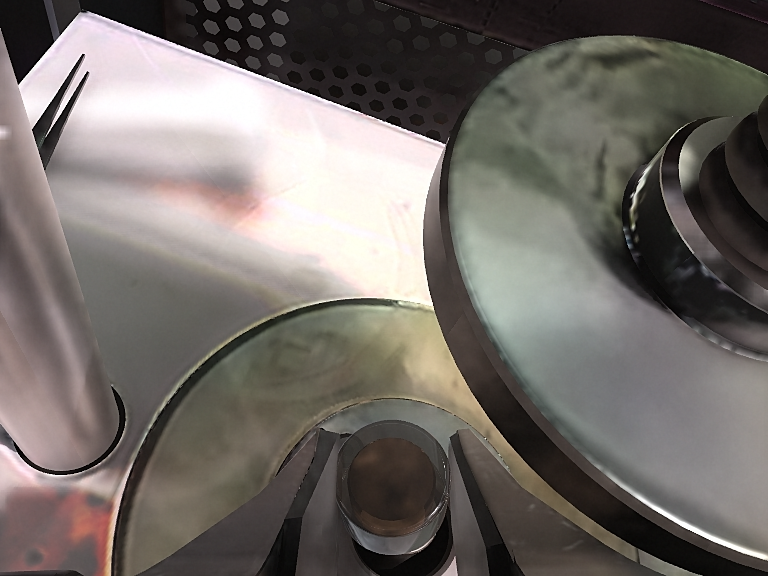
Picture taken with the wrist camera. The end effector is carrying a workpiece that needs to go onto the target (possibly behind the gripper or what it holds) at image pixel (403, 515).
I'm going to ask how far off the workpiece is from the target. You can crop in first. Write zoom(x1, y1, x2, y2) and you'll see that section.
zoom(280, 386, 470, 576)
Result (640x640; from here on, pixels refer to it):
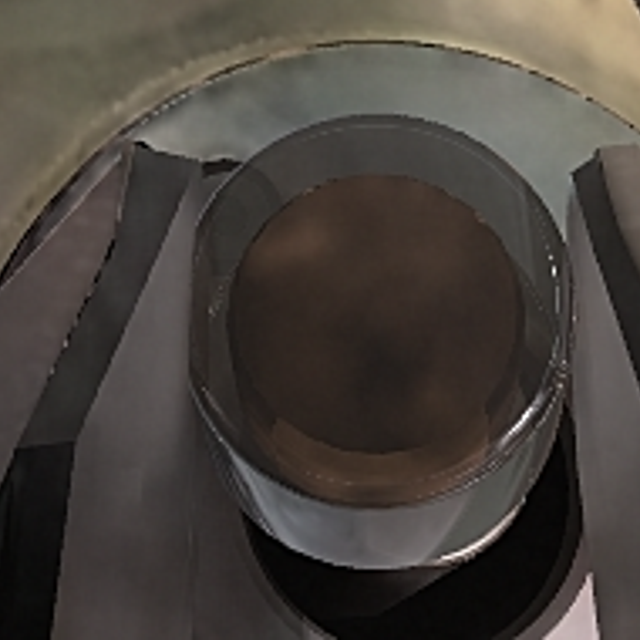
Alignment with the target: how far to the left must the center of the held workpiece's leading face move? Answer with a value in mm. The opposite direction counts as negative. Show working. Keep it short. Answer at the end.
Leading end at [377, 377], target at [417, 434]
Gap along the axis ≈ 16.5 mm
Pushed straight on, it lands at [325, 429]
Its miss has a component of 92.1 px to the left
Scale that way ≈ 13.35 px/mm
Offset = 92.1 / 13.35 = 6.9 mm
Final answer: -6.9
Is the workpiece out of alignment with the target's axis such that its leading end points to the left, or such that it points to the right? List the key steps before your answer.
Leading end at [377, 377]
10 mm back along its center line: [376, 331]
If it were straight, that would be at [414, 341]
The difference has a component of 36.7 px to the left
At about 15.46 px/mm, that's 36.7 / 15.46 = 2.4 mm
Its tail end leans asin(2.4 / 10) = 14° that way, so its leading end points to the right
Final answer: Right
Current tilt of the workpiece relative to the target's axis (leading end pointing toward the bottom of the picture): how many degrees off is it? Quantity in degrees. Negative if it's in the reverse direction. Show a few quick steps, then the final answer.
Leading end at [377, 377]
10 mm back along its center line: [376, 331]
If it were straight, that would be at [414, 341]
The difference has a component of 8.9 px toward the top of the picture
At about 16.06 px/mm, that's 8.9 / 16.06 = 0.6 mm
Its tail end leans asin(0.6 / 10) = 3° that way, so its leading end points toward the bottom of the picture
Final answer: 3
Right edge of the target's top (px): [539, 440]
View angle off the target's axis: 18°
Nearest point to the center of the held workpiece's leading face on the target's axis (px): [477, 383]
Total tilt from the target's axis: 14°
